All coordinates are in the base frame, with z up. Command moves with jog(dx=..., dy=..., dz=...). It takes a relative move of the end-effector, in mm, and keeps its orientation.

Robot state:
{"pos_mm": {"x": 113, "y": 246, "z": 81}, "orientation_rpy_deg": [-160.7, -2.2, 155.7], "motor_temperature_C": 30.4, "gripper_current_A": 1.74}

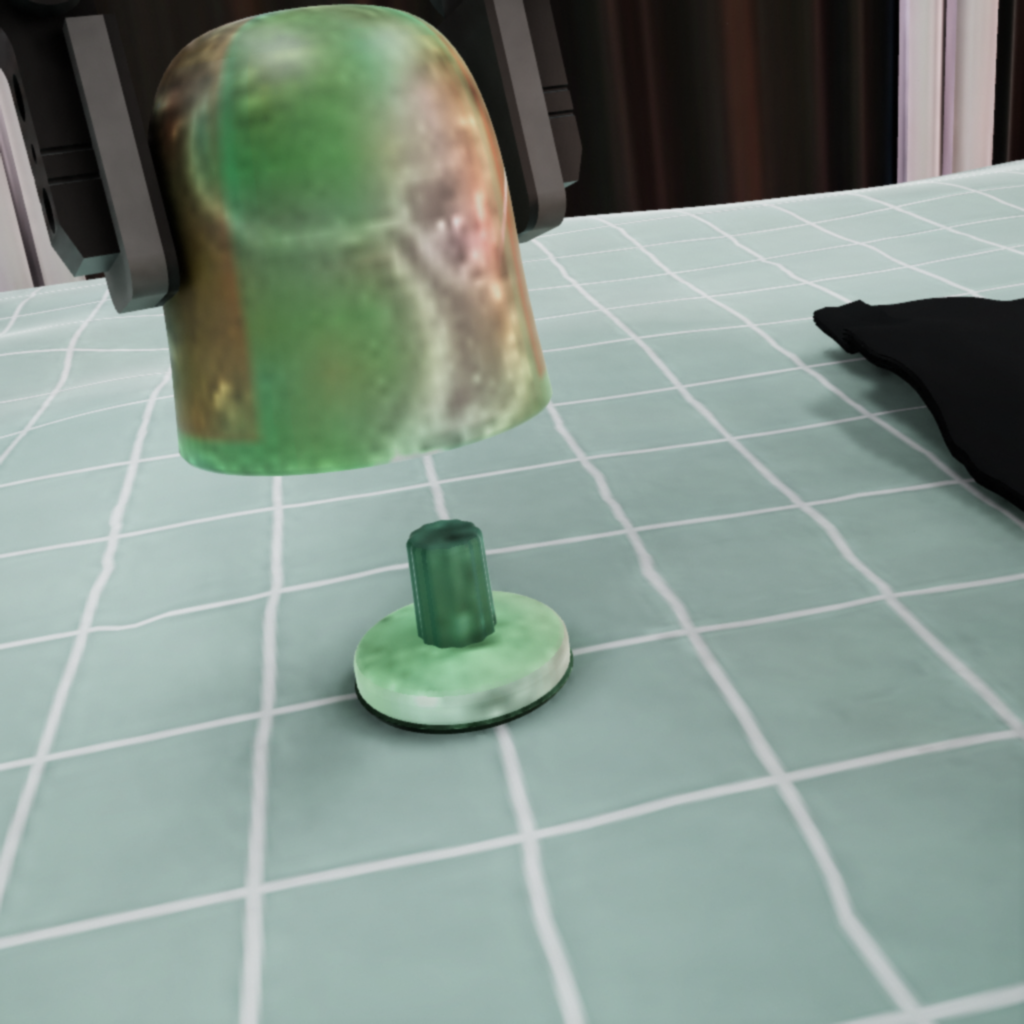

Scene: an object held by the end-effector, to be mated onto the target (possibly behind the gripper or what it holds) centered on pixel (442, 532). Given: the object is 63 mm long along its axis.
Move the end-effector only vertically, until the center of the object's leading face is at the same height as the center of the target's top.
jog(dx=0, dy=0, dz=-22)

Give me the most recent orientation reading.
[-160.7, -2.2, 155.7]
